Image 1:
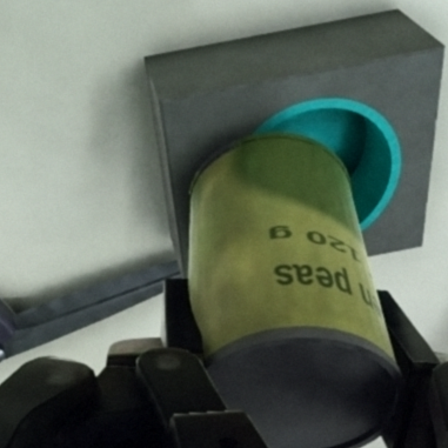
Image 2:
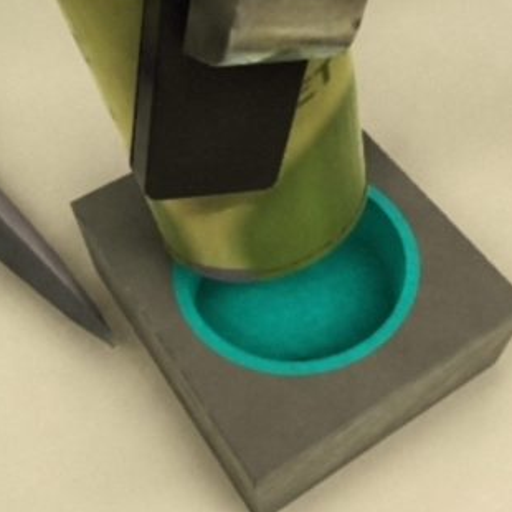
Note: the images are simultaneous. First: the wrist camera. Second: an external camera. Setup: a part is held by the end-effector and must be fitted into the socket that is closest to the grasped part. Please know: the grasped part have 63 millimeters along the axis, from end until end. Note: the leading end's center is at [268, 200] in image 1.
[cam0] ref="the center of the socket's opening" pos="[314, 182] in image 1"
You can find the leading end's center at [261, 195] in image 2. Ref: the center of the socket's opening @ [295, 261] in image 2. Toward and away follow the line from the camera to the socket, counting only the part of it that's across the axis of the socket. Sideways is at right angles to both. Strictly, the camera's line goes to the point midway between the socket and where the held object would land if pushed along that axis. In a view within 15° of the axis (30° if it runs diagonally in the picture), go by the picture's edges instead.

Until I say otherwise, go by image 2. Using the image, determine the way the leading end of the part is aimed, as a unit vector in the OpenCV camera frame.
[0.18, 0.59, 0.79]

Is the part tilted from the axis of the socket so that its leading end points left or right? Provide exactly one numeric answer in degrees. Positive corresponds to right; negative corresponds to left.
10.5

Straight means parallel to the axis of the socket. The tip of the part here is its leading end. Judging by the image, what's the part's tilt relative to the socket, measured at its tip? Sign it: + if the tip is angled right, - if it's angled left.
10.5°

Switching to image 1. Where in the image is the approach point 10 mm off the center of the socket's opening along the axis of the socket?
[326, 202]

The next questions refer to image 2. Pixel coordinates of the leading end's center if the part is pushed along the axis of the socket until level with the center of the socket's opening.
[261, 211]

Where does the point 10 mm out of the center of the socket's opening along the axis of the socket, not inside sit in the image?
[297, 232]

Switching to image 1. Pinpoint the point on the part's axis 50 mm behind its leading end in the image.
[290, 355]

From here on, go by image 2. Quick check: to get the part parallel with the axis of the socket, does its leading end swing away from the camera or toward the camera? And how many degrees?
Away, 5.7 degrees

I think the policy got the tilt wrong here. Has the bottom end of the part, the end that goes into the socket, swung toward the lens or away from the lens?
toward

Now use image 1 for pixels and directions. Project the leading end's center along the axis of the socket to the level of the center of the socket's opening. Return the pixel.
[263, 188]

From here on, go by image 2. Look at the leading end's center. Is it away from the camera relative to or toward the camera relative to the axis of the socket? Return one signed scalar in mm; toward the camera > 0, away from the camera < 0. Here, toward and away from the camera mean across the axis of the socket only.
-12.0

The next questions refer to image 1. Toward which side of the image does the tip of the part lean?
Right

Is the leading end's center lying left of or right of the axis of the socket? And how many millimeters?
Left, 12.5 mm

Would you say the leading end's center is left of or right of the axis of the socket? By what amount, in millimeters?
Left, 12.5 mm
